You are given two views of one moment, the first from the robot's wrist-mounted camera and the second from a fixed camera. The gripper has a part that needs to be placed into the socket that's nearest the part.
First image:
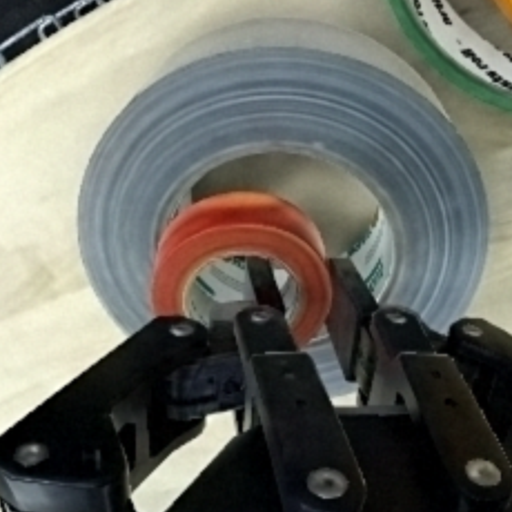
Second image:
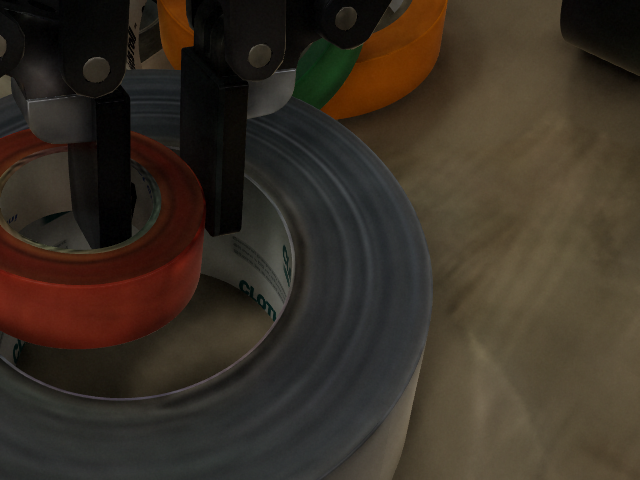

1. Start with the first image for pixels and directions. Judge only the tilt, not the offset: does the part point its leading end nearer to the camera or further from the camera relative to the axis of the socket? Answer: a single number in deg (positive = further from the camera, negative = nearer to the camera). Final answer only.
3
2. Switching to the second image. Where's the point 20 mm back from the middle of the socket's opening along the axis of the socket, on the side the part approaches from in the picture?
(124, 198)
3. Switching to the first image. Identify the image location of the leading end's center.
(240, 265)
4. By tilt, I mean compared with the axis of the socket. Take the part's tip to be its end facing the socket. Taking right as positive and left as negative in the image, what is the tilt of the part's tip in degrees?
-9°
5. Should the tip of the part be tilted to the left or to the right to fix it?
The tip should be tilted to the right.
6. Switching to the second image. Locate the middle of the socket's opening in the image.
(133, 258)
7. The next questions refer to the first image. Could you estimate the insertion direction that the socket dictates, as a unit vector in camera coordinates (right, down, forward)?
[0.13, -0.64, 0.75]
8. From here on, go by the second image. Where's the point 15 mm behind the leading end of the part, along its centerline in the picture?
(80, 209)
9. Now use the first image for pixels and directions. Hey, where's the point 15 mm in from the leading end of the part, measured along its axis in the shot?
(243, 294)
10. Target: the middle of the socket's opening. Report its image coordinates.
(278, 258)
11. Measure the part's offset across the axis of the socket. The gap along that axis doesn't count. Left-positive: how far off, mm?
11.8 mm
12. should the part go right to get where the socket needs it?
yes
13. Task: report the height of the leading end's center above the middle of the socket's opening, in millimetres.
5.7 mm
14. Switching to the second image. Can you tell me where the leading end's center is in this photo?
(80, 258)
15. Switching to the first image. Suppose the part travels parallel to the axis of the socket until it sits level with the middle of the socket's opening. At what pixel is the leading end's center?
(242, 255)
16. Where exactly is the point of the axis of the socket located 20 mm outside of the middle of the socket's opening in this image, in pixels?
(275, 297)
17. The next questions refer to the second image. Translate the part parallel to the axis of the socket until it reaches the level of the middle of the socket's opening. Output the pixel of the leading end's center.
(84, 274)
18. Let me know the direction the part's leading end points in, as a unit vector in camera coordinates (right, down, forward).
[-0.17, 0.72, 0.67]
